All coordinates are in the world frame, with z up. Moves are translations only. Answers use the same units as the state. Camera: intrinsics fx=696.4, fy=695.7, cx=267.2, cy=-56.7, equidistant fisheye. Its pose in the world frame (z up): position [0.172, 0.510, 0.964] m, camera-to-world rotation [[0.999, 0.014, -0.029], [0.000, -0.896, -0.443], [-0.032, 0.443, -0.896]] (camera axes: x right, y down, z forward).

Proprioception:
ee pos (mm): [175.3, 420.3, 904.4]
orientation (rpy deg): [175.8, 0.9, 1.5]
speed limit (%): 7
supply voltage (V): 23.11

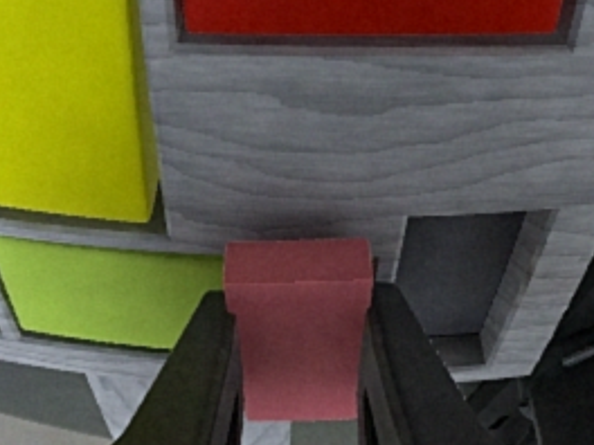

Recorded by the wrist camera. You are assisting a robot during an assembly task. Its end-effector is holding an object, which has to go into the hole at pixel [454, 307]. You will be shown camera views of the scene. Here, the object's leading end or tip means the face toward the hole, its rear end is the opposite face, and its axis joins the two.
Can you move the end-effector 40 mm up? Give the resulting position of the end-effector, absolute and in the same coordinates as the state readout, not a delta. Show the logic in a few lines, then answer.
Now at [175.3, 420.3, 904.4]
Move by [0.0, 0.0, 40.0]
x: 175.3 + 0.0 = 175.3
y: 420.3 + 0.0 = 420.3
z: 904.4 + 40.0 = 944.4
Final answer: [175.3, 420.3, 944.4]

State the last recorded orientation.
[175.8, 0.9, 1.5]

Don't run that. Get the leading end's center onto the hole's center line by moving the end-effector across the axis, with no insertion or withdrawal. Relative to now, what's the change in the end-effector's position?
[24.9, -1.2, 0.0]
